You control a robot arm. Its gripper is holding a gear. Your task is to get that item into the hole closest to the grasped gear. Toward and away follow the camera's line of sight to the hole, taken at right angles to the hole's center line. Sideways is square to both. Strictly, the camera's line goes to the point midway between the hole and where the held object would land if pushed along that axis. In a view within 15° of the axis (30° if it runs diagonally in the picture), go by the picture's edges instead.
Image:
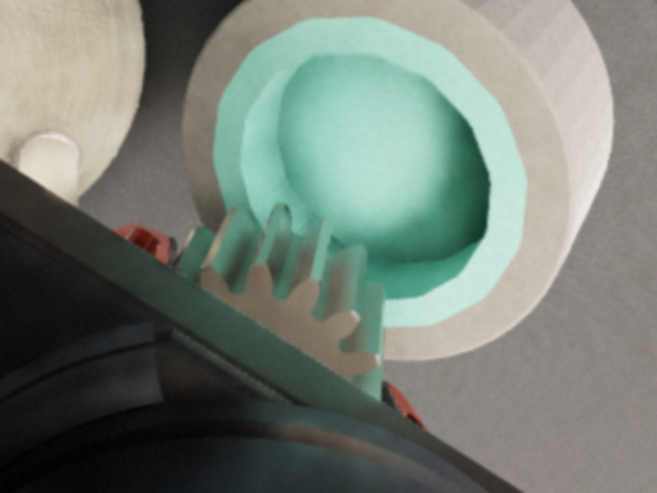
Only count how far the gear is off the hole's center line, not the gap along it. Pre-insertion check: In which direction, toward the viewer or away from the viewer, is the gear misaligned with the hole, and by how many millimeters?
Away from the viewer, 27 mm
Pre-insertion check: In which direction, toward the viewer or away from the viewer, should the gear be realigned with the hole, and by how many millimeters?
Toward the viewer, 27 mm
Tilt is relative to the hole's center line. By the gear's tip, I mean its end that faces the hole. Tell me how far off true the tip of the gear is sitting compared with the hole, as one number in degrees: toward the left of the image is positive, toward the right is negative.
12.5°
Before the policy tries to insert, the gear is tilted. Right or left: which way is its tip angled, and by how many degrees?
Left, 12.5 degrees
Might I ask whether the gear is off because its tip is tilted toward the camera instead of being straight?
No
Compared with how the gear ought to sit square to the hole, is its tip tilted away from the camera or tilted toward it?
Away from the camera
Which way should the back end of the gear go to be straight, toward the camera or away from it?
Away from the camera, by 15.7°.
